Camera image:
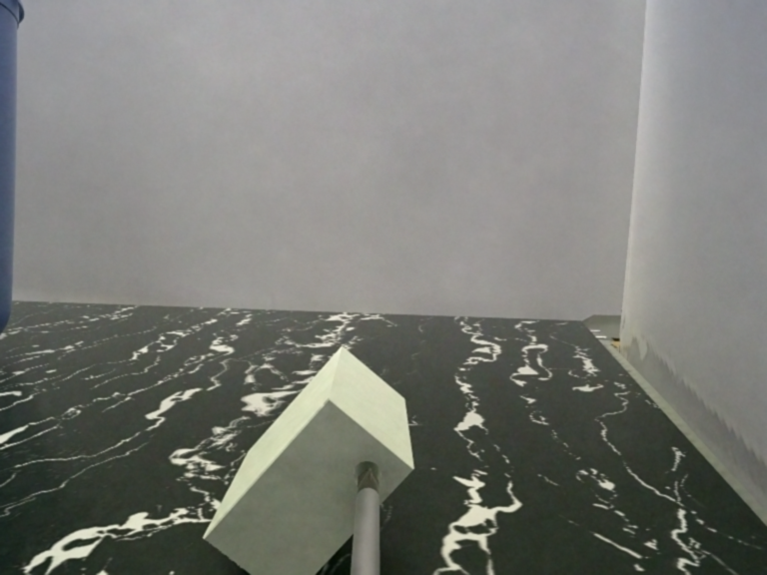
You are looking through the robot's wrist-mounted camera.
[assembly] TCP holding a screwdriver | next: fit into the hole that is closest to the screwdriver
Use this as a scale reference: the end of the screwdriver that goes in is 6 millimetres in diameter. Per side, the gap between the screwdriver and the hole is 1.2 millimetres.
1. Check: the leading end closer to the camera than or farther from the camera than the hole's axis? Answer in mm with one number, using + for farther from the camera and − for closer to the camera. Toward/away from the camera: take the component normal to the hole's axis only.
-2.3
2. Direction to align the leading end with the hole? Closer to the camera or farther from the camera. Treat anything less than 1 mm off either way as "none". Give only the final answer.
Farther
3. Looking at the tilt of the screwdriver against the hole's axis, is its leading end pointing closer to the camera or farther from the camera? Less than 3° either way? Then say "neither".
neither
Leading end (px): (368, 470)
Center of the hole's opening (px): (366, 474)
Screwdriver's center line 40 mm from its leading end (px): (365, 555)
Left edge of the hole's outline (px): (352, 474)
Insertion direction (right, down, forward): [-0.01, -0.15, 0.99]
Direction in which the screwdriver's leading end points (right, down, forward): [-0.01, -0.13, 0.99]
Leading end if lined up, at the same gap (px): (366, 477)
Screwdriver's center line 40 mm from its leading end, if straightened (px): (365, 557)
